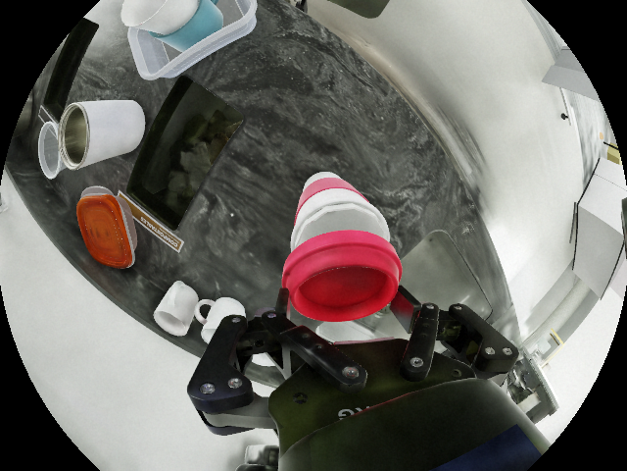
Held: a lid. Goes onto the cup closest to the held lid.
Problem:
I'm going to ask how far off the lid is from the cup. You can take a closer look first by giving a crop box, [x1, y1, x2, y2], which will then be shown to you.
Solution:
[230, 170, 410, 350]
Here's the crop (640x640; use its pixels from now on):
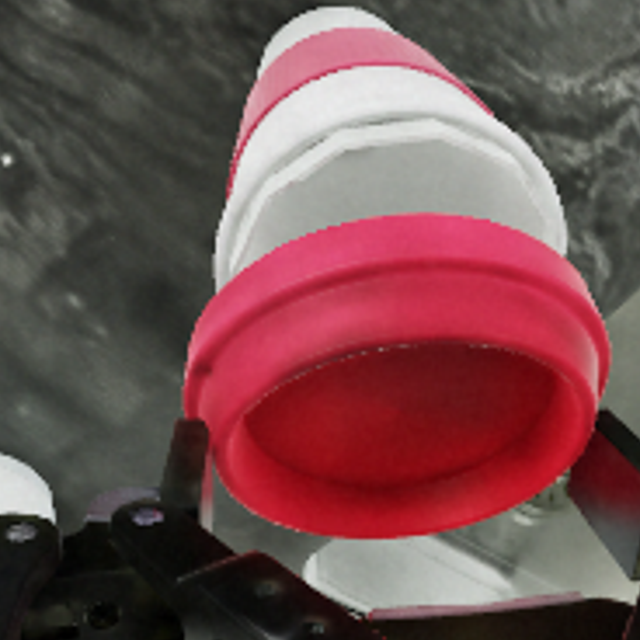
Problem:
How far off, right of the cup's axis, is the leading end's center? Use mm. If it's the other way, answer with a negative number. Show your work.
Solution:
Leading end at (395, 369), cup at (402, 292)
Gap along the axis ≈ 21.7 mm
Pushed straight on, it lands at (381, 313)
Its miss has a component of 25.0 px left
Scale that way ≈ 4.16 px/mm
Offset = 25.0 / 4.16 = 6.0 mm
So: -6.0
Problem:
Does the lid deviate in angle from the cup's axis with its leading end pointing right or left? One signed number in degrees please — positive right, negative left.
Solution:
+5
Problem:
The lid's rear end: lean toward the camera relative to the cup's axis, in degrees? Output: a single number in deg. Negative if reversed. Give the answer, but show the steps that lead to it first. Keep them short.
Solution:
Leading end at (395, 369)
20 mm back along its center line: (406, 446)
If it were straight, that would be at (410, 430)
The difference has a component of 16.1 px away from the camera
At about 3.51 px/mm, that's 16.1 / 3.51 = 4.6 mm
Its rear end leans asin(4.6 / 20) = 13° that way, so its leading end points toward the camera
So: -13
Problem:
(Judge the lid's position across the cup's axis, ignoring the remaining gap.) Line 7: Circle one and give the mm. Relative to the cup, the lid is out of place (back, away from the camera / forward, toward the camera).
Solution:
Back, away from the camera, 4.4 mm
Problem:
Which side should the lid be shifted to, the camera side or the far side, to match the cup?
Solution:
The camera side, 4.4 mm.
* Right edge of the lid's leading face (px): (595, 324)
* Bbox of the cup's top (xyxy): [232, 134, 560, 418]
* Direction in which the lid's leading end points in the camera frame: [-0.03, -0.67, 0.74]
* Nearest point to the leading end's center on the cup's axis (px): (418, 346)
